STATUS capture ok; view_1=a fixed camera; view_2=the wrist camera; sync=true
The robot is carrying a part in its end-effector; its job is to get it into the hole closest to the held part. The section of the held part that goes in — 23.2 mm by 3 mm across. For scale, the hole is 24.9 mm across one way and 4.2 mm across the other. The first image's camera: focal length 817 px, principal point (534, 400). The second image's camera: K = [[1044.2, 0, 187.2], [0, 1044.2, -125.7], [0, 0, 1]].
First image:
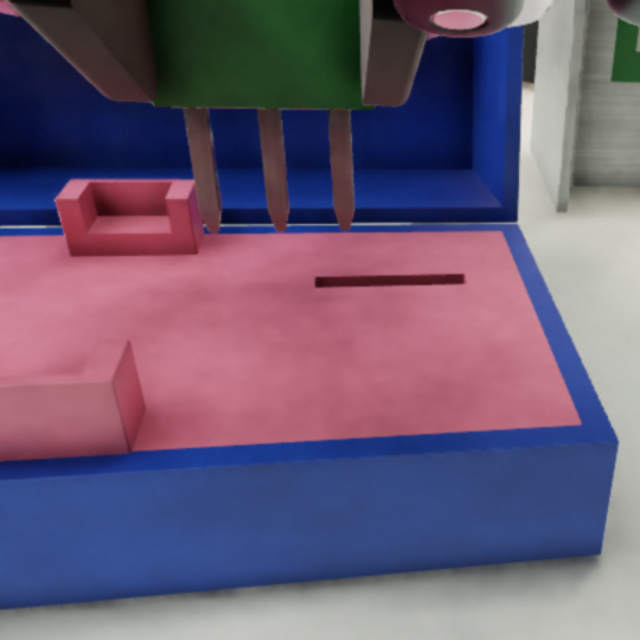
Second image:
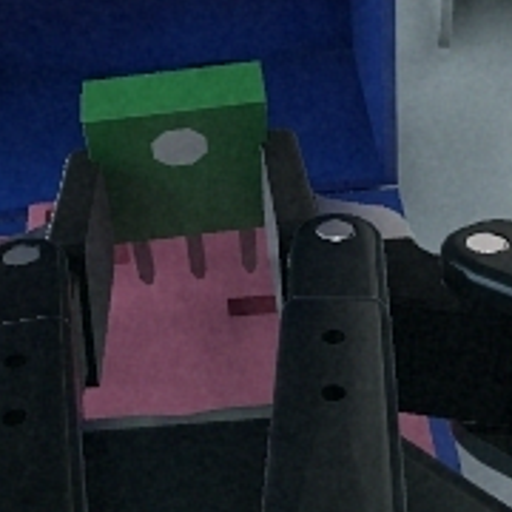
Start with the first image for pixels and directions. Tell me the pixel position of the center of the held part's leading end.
(280, 231)

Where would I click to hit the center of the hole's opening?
(392, 280)

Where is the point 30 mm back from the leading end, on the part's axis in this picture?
(260, 27)

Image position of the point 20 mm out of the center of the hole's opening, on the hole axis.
(388, 161)

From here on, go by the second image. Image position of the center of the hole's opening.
(290, 302)

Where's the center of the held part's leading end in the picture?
(199, 276)

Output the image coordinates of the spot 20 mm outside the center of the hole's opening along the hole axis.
(286, 244)

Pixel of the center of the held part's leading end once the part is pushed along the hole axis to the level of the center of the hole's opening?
(203, 299)

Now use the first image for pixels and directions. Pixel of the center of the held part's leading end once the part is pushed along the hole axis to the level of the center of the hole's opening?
(285, 277)

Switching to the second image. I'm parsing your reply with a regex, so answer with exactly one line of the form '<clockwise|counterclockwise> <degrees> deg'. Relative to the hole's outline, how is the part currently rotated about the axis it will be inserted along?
counterclockwise 2.7 deg

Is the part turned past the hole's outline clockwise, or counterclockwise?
counterclockwise

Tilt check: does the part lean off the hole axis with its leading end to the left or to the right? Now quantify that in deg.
Left, 0.5°

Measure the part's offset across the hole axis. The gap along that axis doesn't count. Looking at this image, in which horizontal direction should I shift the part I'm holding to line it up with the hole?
To the right.

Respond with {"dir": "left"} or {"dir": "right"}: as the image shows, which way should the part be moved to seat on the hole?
{"dir": "right"}

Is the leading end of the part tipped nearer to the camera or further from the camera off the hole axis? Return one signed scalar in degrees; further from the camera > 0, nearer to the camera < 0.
-0.5

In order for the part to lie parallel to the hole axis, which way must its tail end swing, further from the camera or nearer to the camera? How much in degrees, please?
Nearer, 0.5°

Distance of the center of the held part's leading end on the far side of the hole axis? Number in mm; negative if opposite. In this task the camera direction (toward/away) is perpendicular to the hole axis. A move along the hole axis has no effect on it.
3

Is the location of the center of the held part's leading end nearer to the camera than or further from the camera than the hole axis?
Further
